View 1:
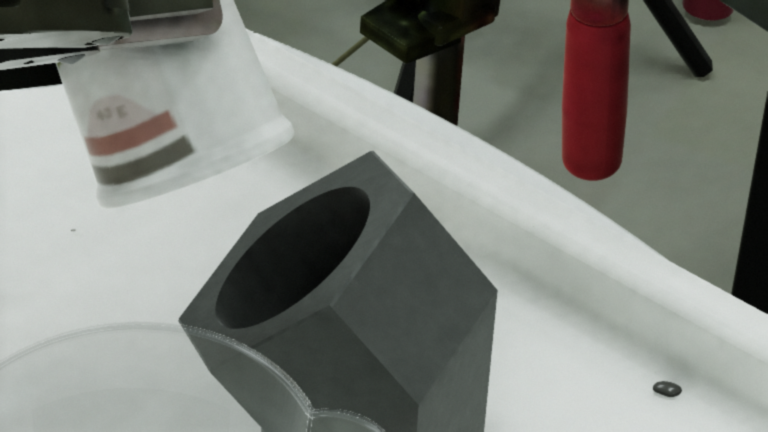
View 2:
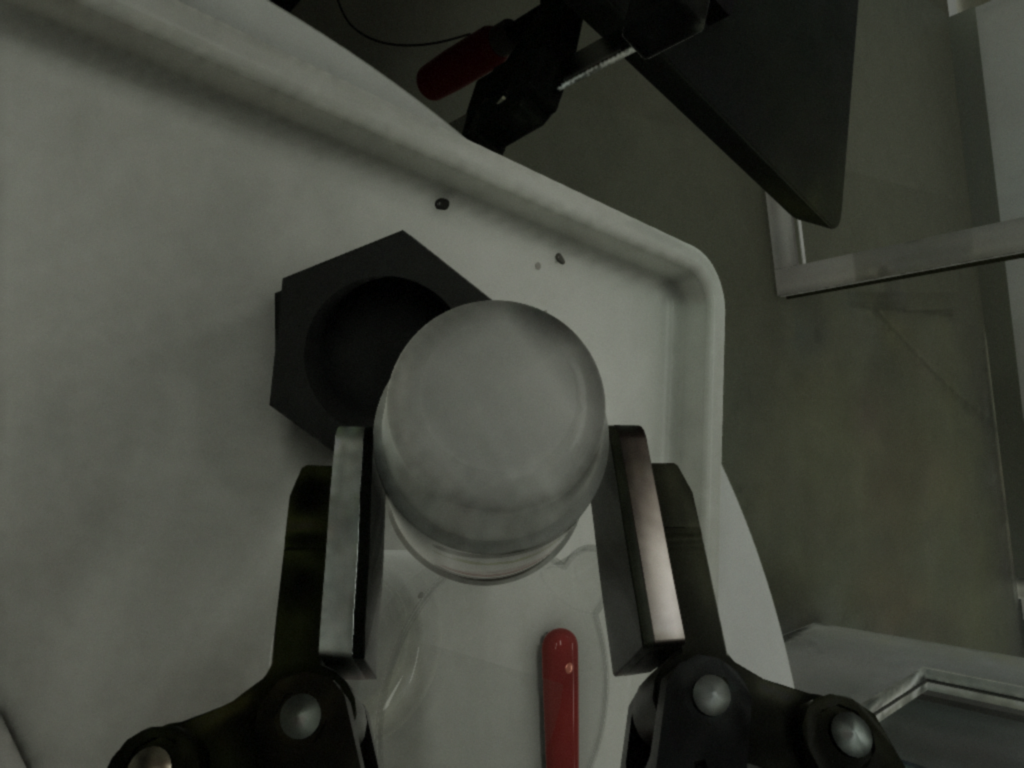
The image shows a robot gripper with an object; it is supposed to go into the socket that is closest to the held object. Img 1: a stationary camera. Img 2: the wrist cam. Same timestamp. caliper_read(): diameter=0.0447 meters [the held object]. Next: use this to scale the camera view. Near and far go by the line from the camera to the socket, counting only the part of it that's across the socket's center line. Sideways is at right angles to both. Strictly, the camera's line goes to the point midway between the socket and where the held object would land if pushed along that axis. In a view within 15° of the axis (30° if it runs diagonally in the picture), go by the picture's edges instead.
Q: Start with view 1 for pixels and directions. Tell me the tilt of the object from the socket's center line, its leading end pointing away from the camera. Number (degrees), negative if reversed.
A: -15

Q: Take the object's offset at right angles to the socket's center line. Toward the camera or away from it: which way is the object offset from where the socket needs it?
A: Toward
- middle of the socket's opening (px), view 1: [292, 256]
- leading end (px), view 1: [198, 172]
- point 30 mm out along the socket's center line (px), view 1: [210, 165]
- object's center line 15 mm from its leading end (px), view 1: [173, 107]
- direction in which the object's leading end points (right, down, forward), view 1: [0.35, 0.93, 0.12]
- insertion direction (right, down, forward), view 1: [0.60, 0.69, 0.39]
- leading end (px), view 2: [484, 483]
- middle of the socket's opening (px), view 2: [386, 358]
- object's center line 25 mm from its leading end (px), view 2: [488, 461]
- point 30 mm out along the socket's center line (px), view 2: [370, 371]
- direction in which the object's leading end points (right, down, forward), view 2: [-0.06, 0.30, 0.95]
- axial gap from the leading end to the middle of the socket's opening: 43.9 mm
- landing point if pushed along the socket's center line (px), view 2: [483, 441]
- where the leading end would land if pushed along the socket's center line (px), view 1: [323, 312]

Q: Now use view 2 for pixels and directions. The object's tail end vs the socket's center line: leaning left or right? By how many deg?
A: 1 degree right

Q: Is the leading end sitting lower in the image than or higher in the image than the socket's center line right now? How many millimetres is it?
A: 24.0 mm lower

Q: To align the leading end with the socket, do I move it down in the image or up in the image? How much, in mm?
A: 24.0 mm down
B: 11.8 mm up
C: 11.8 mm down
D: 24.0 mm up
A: D
